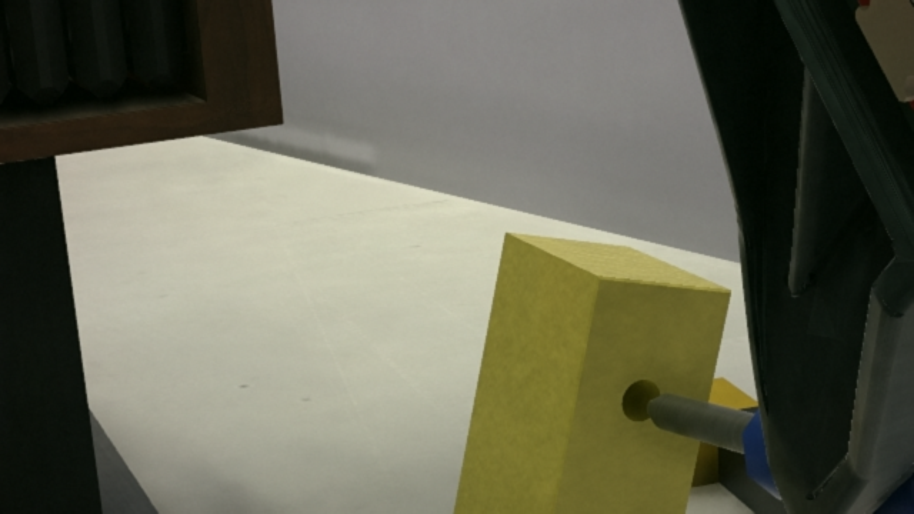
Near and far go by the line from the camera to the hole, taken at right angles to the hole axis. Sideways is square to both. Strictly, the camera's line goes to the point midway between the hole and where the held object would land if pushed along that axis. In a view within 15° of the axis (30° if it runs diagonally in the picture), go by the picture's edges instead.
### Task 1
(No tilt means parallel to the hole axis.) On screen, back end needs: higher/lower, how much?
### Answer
Lower, 7°
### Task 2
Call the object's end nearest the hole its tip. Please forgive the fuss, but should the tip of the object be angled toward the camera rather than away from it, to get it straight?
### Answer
Yes
